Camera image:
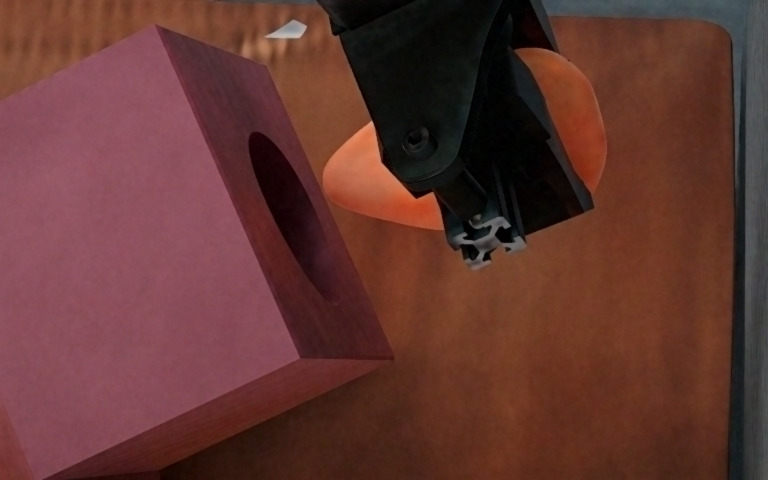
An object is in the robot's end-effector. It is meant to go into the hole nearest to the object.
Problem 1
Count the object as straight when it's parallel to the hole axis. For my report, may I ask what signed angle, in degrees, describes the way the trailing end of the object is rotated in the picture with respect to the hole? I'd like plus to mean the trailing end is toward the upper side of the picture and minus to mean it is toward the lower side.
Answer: -12°
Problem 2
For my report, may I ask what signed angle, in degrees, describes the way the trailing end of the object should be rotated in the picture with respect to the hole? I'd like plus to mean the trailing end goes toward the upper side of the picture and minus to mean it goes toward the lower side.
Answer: +12°
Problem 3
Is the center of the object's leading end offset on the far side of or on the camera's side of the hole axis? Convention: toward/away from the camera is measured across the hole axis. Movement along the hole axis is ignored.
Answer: Far side
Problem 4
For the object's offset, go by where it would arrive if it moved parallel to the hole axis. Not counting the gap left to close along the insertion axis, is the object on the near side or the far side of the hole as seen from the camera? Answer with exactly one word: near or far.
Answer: far
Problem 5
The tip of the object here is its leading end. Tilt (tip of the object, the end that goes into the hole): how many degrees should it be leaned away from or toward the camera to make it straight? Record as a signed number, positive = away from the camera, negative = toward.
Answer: 10°
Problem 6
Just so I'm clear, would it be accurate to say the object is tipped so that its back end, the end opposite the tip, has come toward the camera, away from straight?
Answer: No
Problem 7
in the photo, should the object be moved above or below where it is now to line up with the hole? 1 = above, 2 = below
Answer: 2
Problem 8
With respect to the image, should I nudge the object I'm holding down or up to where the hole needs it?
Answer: down
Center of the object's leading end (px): (323, 185)
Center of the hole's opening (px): (295, 215)
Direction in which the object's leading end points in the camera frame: [-0.97, 0.24, 0.02]
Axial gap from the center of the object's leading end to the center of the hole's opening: 6.8 mm
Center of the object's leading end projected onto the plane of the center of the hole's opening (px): (291, 201)
